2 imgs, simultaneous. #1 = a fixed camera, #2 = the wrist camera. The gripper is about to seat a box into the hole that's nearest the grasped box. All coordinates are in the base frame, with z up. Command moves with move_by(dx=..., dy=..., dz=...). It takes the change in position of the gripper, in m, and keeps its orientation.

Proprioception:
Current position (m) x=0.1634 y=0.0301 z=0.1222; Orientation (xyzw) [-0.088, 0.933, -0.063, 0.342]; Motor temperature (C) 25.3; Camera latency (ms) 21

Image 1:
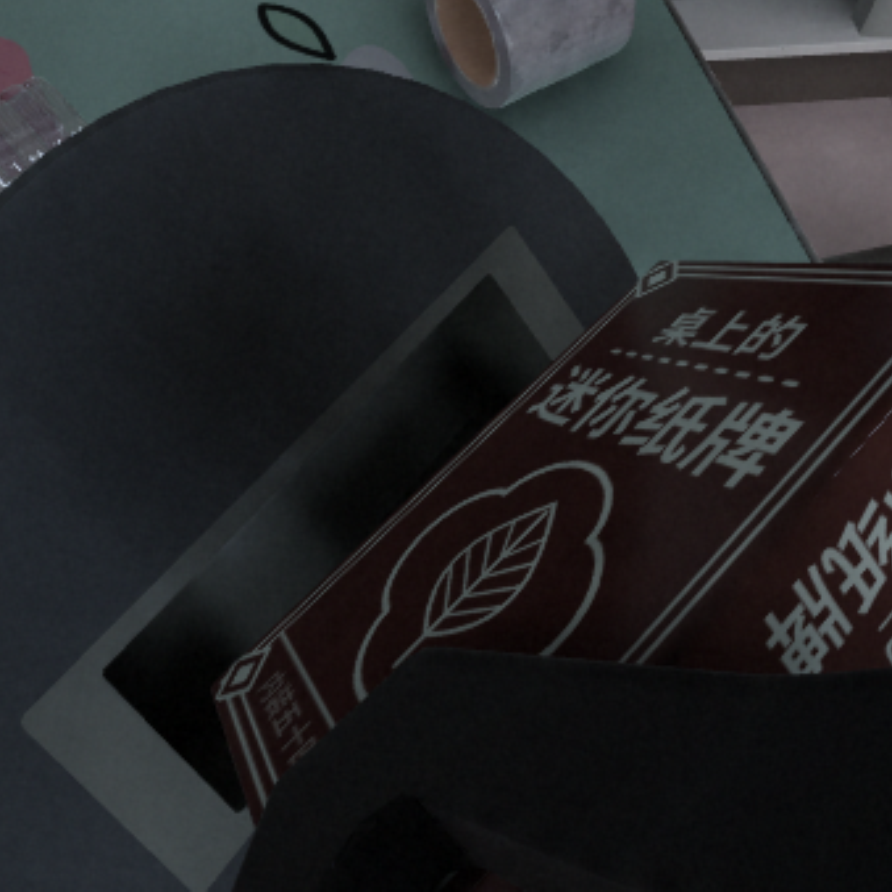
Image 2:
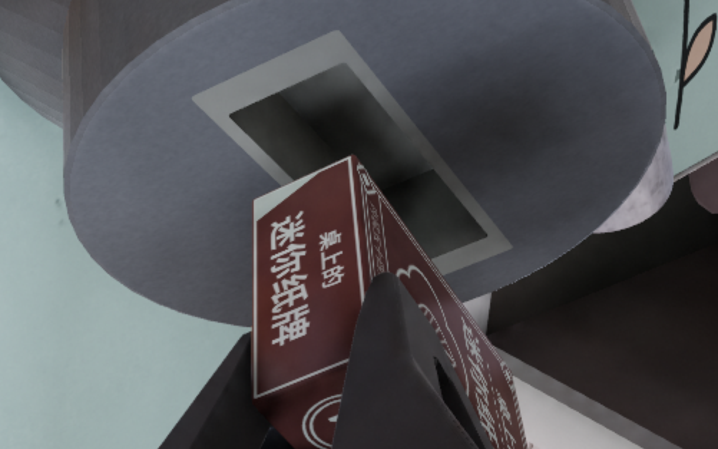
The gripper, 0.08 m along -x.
move_by(dx=-0.0800, dy=0.0000, dz=0.0000)
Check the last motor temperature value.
25.3 C
